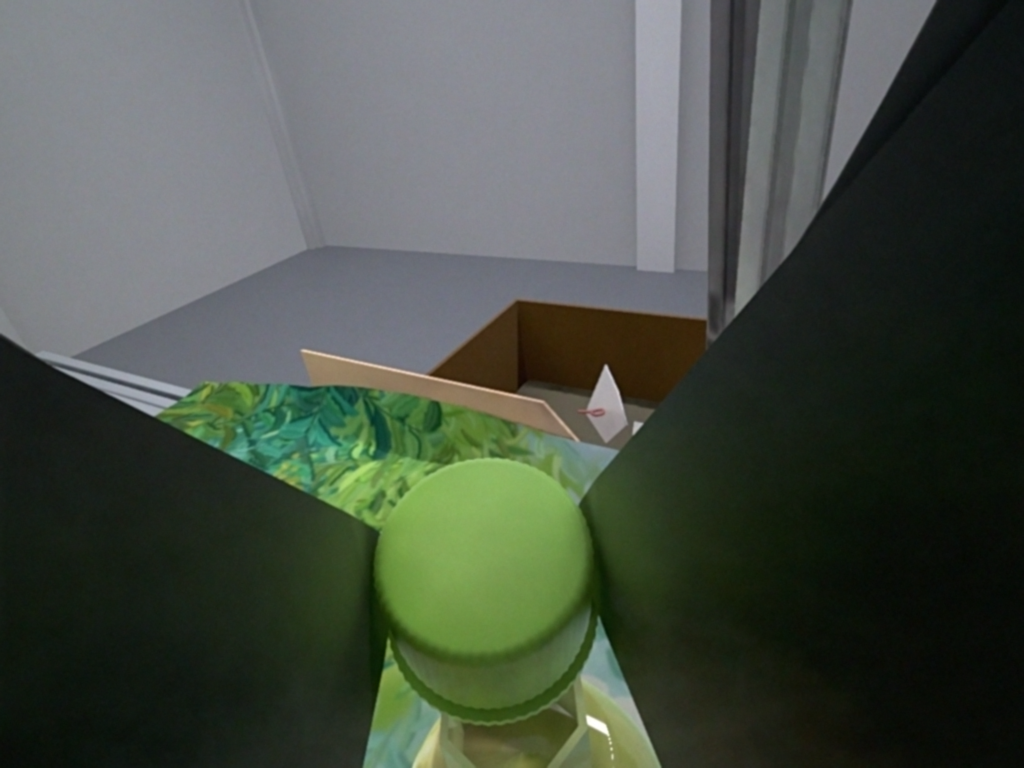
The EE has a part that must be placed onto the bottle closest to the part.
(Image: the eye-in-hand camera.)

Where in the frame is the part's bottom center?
(493, 606)
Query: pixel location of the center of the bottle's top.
(512, 704)
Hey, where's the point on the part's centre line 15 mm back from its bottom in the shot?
(485, 561)
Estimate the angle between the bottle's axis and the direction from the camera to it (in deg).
30.6°
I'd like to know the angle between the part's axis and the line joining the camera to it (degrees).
23.2°
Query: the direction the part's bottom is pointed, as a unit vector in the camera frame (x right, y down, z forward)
[0.05, 0.69, 0.72]
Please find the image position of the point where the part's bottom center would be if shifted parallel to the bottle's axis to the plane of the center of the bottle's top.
(510, 690)
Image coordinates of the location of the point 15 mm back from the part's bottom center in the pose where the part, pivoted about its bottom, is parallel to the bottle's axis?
(479, 538)
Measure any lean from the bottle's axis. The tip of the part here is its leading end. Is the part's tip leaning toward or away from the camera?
It's leaning away from the camera.
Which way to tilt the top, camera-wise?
Away from the camera.
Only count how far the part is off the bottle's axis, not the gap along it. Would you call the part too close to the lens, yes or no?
No
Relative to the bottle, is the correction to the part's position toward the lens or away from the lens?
Toward the lens
